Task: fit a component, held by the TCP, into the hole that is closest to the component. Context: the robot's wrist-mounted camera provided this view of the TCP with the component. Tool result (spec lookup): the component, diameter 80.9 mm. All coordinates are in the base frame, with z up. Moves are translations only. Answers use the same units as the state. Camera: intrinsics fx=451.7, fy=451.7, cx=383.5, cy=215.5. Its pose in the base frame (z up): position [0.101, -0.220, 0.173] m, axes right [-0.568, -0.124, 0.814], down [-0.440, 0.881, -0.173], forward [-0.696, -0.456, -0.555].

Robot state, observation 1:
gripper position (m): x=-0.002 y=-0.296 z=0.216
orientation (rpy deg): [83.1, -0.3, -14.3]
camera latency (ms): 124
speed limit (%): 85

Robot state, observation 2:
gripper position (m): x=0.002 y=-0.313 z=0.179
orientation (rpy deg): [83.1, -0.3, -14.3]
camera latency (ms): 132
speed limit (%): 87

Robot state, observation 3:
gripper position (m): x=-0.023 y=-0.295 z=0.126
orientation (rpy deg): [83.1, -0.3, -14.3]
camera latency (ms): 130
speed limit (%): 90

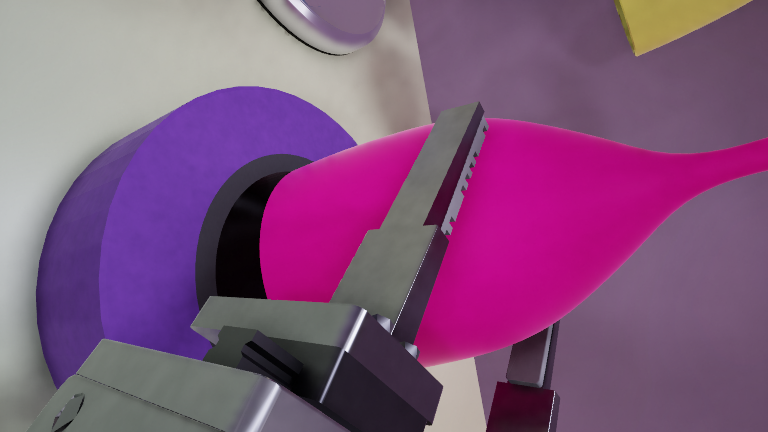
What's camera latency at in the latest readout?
130 ms
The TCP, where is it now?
x=-0.023 y=-0.295 z=0.126
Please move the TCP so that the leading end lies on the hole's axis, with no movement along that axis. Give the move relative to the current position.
x=0.001 y=0.001 z=0.000
